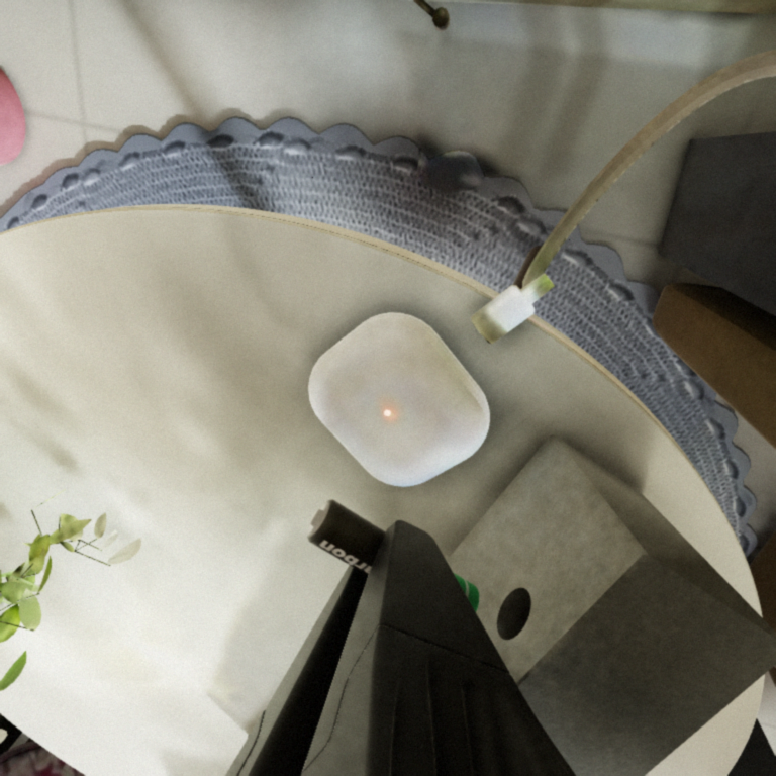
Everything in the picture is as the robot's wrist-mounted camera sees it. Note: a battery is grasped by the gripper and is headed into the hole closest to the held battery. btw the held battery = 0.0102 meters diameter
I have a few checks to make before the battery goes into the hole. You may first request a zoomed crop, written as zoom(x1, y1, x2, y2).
zoom(350, 470, 610, 730)
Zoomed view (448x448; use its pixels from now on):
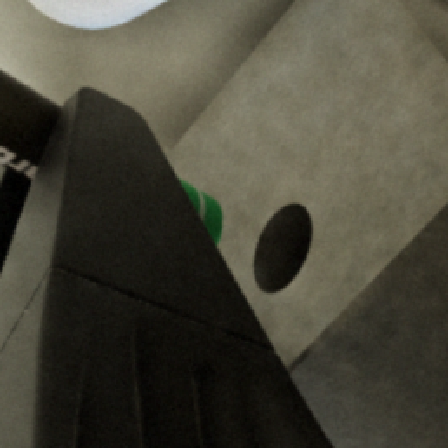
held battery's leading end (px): (200, 234)
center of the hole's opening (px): (281, 246)
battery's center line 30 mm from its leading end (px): (30, 133)
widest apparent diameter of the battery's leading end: 77 px
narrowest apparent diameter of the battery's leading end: 44 px
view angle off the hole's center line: 59 degrees
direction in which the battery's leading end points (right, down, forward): [0.79, 0.56, 0.24]
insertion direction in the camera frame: [0.83, 0.55, 0.10]
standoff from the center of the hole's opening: 12.5 mm
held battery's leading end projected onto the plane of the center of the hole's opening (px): (271, 278)
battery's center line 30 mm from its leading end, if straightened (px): (23, 125)
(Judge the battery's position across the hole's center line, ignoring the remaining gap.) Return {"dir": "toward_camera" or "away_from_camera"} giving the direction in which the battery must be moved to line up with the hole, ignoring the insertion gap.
{"dir": "away_from_camera"}
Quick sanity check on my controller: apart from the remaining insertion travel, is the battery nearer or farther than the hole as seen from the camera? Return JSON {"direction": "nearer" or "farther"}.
{"direction": "nearer"}
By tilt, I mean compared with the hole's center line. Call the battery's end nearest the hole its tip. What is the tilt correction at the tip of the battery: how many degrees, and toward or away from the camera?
8° toward the camera
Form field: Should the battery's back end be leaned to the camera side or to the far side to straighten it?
The back end should be leaned 8° to the far side.
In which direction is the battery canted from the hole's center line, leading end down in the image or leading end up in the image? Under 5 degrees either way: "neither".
neither
